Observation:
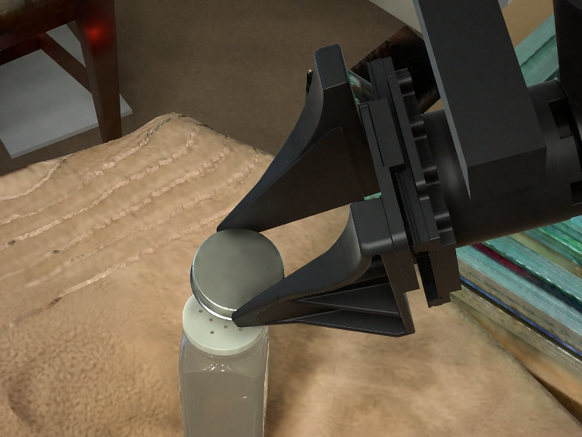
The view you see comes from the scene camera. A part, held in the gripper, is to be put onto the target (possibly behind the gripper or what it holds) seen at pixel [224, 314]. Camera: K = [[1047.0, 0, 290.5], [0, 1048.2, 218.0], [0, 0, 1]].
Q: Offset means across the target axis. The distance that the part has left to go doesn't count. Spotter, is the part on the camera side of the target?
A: No

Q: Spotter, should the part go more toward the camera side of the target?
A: Yes

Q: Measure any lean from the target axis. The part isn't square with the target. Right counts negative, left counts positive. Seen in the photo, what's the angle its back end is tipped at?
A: -3°

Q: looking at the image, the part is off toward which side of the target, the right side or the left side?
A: the right side

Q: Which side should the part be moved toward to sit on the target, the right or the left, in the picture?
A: left

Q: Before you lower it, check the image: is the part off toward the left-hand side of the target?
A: No

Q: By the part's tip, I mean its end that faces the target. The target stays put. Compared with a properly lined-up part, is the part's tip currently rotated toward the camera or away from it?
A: The tip is rotated 13° away from the camera.

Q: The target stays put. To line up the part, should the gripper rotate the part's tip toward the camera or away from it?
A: Rotate the tip 13° toward the camera.

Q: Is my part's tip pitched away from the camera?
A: Yes.
